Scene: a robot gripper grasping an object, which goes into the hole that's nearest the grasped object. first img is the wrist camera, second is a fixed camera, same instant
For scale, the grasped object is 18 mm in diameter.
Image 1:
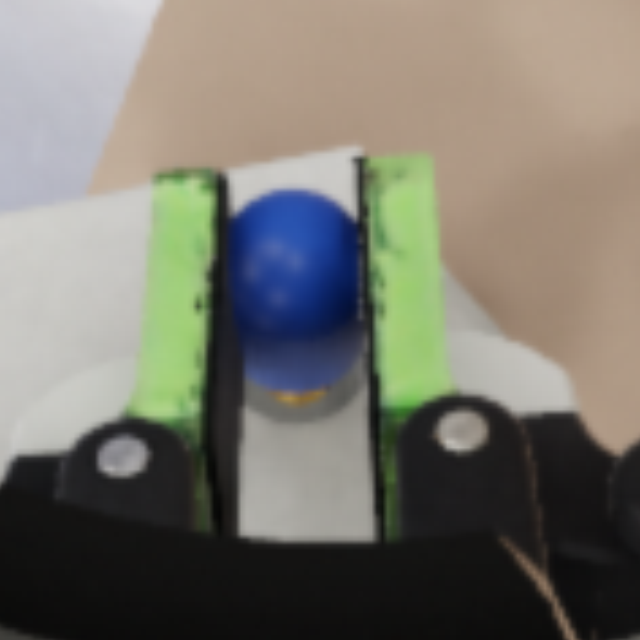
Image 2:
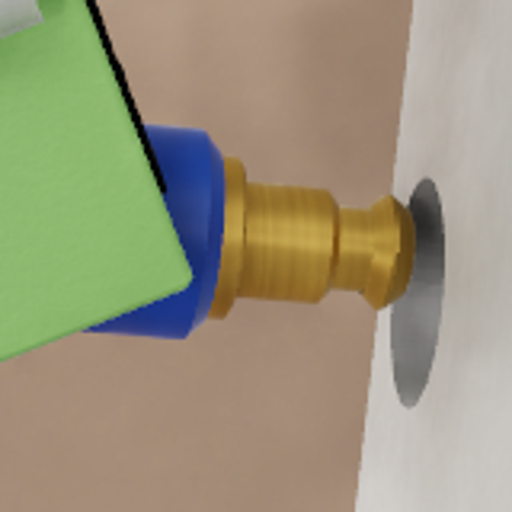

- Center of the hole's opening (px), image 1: [296, 349]
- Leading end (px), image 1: [297, 370]
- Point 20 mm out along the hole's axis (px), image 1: [297, 290]
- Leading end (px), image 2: [405, 254]
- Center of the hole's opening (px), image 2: [416, 293]
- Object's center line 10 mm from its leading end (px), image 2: [289, 243]
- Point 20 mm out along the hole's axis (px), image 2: [185, 274]
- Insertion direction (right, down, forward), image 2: [1.00, 0.08, 0.05]
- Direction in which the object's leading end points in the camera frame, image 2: [0.99, 0.09, 0.08]
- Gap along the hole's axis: 1.5 mm
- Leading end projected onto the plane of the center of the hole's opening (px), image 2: [422, 255]
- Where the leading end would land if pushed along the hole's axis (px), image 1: [297, 374]
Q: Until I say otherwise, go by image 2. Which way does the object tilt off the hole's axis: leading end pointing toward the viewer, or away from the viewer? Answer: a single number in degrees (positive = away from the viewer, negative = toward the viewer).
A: +1
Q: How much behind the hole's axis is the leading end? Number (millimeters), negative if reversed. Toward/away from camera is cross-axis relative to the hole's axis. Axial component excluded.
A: -1.1
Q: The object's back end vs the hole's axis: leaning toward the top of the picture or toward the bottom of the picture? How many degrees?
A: 1° up
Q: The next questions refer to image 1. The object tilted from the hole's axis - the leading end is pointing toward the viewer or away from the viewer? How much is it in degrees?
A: 1° away
